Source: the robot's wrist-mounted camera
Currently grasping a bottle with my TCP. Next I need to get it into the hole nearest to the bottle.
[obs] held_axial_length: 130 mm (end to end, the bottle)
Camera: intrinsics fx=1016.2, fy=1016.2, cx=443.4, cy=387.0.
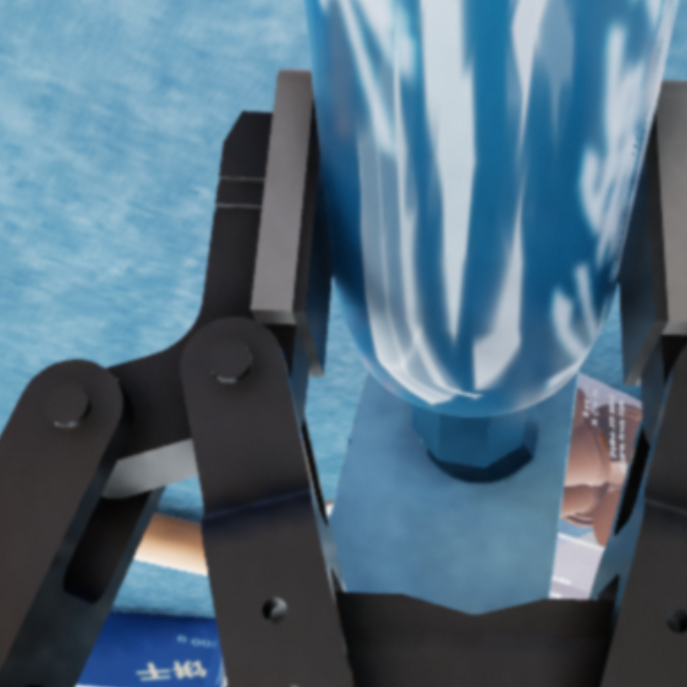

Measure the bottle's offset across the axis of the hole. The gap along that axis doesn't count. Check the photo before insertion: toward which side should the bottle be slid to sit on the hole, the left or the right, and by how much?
The right, 2 mm
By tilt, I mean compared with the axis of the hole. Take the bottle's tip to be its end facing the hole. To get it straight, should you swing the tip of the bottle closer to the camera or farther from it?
farther
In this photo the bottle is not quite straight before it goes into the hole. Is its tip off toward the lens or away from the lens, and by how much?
Toward the lens, 5°
